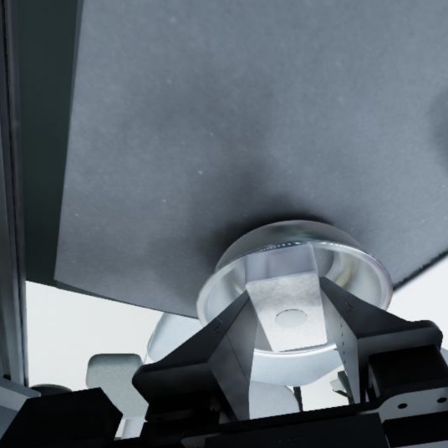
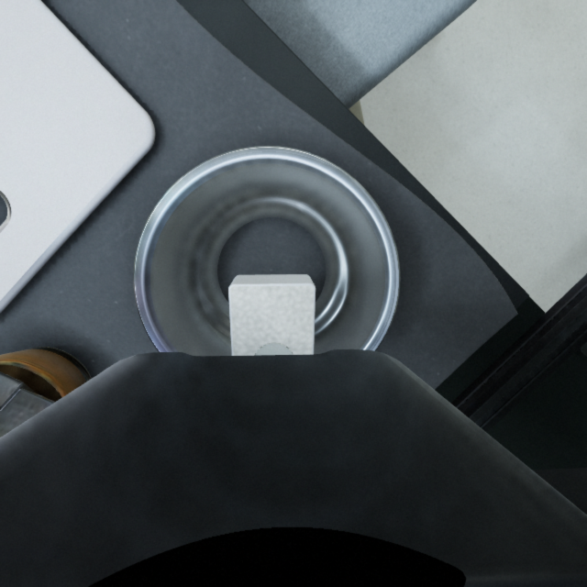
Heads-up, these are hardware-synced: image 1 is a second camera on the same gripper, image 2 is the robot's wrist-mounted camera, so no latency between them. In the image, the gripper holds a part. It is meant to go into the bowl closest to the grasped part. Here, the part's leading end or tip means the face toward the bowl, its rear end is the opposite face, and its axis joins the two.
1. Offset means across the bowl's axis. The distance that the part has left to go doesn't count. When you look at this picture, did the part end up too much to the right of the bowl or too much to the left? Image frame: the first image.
left
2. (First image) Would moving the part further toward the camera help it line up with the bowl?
No
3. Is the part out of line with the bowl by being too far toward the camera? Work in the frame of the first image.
Yes
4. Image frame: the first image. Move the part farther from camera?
Yes
